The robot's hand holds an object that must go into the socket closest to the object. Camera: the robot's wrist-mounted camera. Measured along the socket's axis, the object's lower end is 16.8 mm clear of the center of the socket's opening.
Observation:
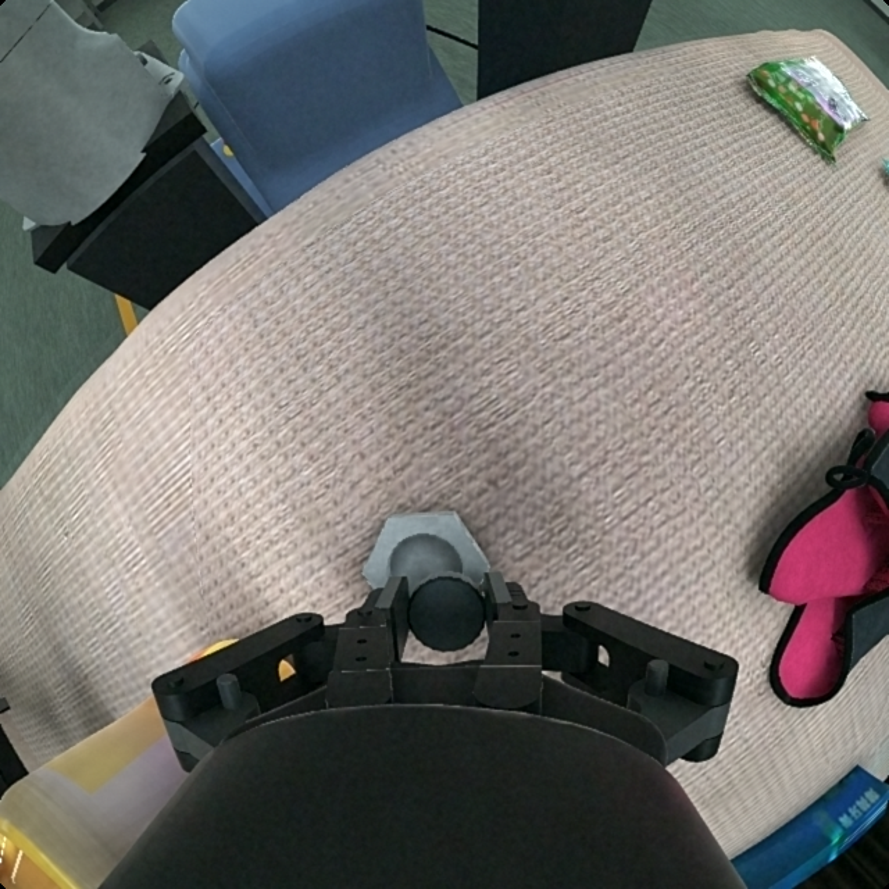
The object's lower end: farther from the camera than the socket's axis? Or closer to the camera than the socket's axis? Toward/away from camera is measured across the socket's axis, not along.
Farther
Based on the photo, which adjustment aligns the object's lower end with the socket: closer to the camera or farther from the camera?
Closer
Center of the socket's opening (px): (424, 571)
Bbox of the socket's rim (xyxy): [386, 533, 463, 607]
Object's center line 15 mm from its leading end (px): (446, 615)
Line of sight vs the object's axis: 12°
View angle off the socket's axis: 15°
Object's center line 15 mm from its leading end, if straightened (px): (445, 620)
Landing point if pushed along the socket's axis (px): (448, 596)
